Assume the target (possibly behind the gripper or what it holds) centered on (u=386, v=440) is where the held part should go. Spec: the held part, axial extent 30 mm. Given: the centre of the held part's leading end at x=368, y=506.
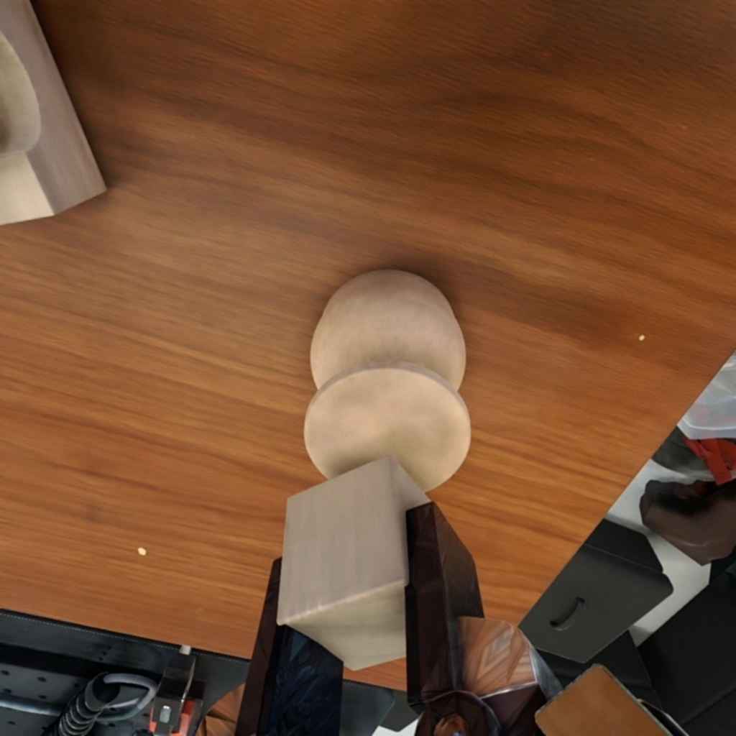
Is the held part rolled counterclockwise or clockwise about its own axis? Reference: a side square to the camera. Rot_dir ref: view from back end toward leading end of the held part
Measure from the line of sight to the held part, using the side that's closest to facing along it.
Counterclockwise

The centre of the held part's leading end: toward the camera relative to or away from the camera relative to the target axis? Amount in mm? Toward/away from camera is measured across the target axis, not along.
Away, 13.7 mm

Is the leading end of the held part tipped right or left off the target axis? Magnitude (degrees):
Left, 4°

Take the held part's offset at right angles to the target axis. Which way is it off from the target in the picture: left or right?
Left

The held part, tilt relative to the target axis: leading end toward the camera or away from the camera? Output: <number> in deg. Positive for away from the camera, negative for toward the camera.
-8

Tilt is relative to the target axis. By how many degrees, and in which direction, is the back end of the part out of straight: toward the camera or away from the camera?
8°, away from the camera

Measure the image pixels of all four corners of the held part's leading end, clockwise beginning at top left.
x=285, y=495, x=390, y=452, x=446, y=517, x=349, y=551

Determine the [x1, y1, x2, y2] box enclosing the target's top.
[303, 368, 471, 500]

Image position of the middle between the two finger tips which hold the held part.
x=371, y=555

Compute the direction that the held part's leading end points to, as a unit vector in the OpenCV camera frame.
[-0.04, -0.63, 0.78]

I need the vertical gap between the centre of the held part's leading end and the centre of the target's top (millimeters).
8.9 mm

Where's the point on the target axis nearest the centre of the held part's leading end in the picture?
x=386, y=464

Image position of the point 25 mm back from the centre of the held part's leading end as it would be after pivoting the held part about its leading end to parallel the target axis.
x=363, y=600

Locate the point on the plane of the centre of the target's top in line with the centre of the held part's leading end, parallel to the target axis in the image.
x=369, y=481
